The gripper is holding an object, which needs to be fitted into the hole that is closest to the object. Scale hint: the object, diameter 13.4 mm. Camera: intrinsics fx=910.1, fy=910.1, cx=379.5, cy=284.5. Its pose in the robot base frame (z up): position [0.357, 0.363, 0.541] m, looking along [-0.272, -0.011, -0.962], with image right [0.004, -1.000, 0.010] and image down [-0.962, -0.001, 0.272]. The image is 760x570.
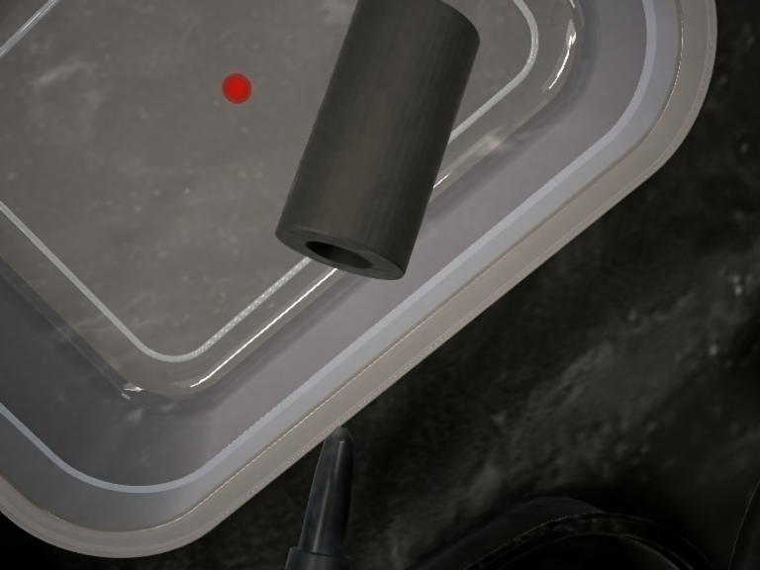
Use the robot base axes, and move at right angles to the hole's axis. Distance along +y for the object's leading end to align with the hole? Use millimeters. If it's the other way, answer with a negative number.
11
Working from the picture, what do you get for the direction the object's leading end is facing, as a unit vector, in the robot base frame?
[0.88, -0.16, -0.45]
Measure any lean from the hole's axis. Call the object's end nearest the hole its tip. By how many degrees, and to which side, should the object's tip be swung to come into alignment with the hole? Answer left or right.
8.9 degrees, right
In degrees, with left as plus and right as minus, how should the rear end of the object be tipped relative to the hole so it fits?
+8.9°
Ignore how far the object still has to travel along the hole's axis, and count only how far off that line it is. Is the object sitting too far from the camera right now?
No
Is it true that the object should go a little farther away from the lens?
Yes
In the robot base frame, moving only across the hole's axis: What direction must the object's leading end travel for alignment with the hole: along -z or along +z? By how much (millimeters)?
-z, 8 mm
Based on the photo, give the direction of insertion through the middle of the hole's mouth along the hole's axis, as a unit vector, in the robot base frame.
[0.84, -0.31, -0.44]
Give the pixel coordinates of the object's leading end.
(342, 427)
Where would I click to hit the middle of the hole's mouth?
(339, 255)
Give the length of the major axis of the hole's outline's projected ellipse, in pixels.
71 px
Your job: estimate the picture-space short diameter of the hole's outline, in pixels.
15 px
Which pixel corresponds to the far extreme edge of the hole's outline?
(337, 262)
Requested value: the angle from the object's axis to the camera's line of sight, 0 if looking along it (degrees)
87.6°
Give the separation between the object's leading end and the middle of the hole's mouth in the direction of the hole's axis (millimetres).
33 mm
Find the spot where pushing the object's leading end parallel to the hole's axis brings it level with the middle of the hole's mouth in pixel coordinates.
(395, 264)
